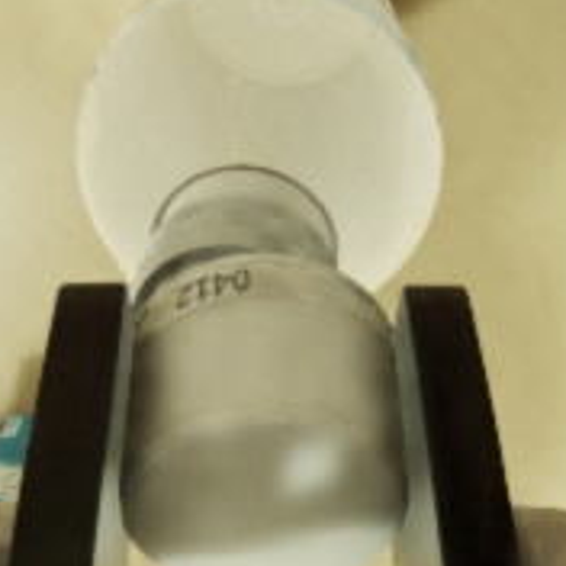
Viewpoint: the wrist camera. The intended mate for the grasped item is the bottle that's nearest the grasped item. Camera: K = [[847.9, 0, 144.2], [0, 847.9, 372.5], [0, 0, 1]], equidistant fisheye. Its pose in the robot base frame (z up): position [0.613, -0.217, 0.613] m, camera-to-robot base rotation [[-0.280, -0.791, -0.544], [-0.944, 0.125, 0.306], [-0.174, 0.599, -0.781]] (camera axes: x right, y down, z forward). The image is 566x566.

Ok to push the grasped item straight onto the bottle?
Not yet. Swing the grasped item's tail end 5 degrees to the left and 5 degrees toward the viewer, pivoting on its leading end. Shift the grasped item 4 mm to the left and 1 mm toward the viewer. Then slide it straight on.

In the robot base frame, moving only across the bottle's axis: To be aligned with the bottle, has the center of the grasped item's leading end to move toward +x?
yes

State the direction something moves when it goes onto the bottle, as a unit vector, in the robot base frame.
[0.00, 0.00, -1.00]

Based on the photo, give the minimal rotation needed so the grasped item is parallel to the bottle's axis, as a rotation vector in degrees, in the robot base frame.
[-3, 6, 0]

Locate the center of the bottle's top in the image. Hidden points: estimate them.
(230, 335)

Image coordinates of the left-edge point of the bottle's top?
(128, 321)

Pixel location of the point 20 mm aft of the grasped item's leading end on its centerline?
(263, 495)

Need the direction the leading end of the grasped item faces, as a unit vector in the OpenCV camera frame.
[0.09, -0.68, 0.73]

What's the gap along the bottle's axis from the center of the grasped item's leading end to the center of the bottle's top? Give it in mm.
3 mm

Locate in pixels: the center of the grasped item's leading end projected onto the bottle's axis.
(228, 351)

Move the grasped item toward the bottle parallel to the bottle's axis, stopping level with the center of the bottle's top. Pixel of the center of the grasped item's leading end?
(263, 347)
